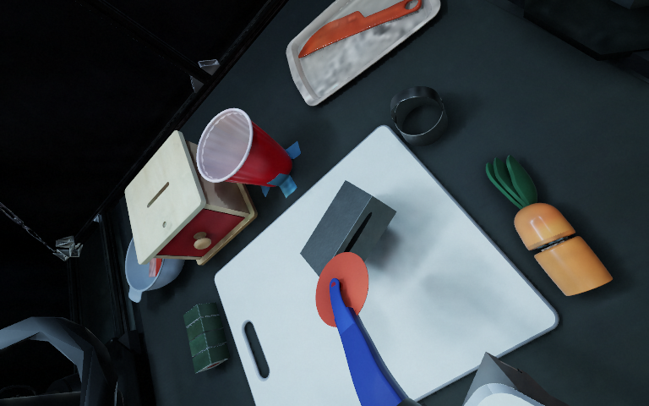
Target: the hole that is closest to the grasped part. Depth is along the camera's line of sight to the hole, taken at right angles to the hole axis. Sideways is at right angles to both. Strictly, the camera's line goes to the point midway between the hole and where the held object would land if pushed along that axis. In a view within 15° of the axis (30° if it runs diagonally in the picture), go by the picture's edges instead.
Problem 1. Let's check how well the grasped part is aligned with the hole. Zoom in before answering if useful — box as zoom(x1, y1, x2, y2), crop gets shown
zoom(200, 76, 530, 406)
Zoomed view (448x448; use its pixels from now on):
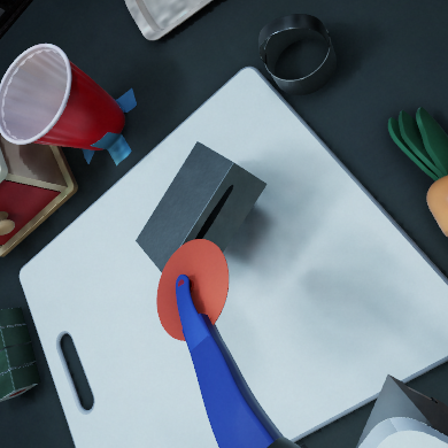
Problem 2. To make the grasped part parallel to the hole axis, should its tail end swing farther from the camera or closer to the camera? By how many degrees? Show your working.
Leading end at (173, 254)
50 mm back along its center line: (203, 312)
If it were straight, that would be at (217, 302)
The difference has a component of 2.2 px closer to the camera
At about 1.03 px/mm, that's 2.2 / 1.03 = 2.1 mm
Its tail end leans asin(2.1 / 50) = 2° that way, so its leading end points farther from the camera
So: farther, 2 deg
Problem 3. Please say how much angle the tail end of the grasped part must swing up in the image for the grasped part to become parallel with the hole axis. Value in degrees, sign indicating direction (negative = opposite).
11
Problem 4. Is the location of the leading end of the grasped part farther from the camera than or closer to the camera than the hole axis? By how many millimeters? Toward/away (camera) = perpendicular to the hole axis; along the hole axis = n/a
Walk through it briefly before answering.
Leading end at (173, 254), hole at (208, 222)
Gap along the axis ≈ 3.5 mm
Pushed straight in, it lands at (170, 251)
Its miss has a component of 8.4 px closer to the camera
Scale that way ≈ 0.99 px/mm
Offset = 8.4 / 0.99 = 8.5 mm
So: closer, 8.5 mm
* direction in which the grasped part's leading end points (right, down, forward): [-0.34, -0.49, 0.80]
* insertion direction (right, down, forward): [-0.50, -0.39, 0.78]
